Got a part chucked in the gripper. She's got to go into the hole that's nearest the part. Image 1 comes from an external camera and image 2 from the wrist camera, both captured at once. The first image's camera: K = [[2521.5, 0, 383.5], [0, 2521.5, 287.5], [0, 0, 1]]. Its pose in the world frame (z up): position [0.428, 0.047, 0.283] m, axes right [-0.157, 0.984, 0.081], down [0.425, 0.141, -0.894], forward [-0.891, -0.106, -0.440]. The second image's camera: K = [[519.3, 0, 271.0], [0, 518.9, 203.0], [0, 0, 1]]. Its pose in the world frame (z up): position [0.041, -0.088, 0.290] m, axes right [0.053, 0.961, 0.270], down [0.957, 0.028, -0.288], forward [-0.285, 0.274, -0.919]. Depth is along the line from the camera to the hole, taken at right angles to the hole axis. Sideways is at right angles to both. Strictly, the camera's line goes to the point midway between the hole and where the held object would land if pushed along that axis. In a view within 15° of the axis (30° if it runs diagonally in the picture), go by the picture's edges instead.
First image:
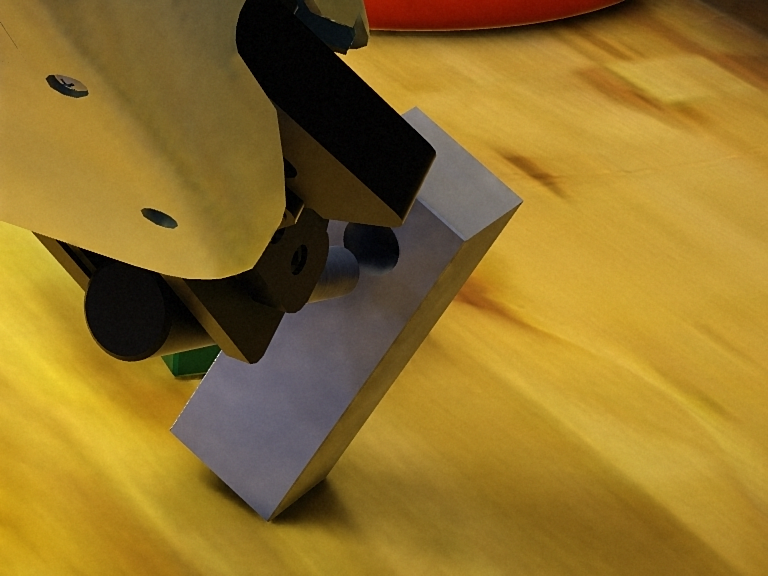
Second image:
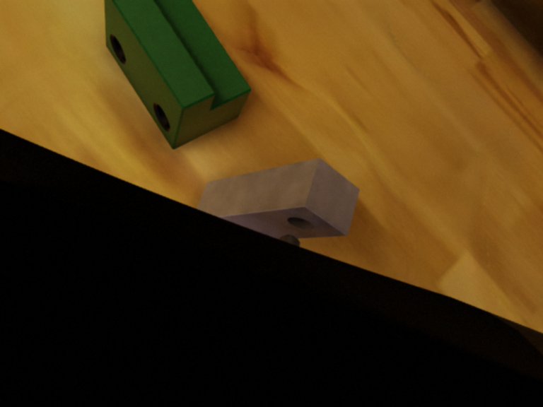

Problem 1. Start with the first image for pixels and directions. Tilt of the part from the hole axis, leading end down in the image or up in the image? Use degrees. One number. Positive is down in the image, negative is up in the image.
11

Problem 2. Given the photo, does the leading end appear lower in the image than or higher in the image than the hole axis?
lower

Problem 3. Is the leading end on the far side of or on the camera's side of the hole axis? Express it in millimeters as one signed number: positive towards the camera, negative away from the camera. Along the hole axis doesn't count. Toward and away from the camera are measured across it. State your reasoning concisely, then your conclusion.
The first image: leading end at (340, 270), hole at (371, 245)
The second image: leading end at (290, 239), hole at (300, 223)
Let g be the gap along the axis, d the offset away from the first image's camera, and s the offset downward in the first image
s ≈ 0.8 mm
In the first image it looks 7.7 mm out along the axis: 0.6 g + 0.8 d = 7.7
In the second image it looks 8.4 mm out along the axis: 0.94 g + 0.18 d + 0.3 s = 8.4
Solving: g = 8.0 mm, d = 3.6 mm
So: -3.6

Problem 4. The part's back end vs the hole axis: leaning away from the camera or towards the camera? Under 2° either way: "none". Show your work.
Leading end at (340, 270)
50 mm back along its center line: (205, 294)
If it were straight, that would be at (197, 365)
The difference has a component of 39.1 px towards the camera
At about 4.21 px/mm, that's 39.1 / 4.21 = 9.3 mm
Its back end leans asin(9.3 / 50) = 11° that way, so its leading end points away from the camera
So: towards
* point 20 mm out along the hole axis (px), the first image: (318, 280)
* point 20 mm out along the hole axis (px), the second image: (288, 263)
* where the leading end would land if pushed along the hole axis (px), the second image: (294, 223)
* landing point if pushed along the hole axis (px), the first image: (361, 256)
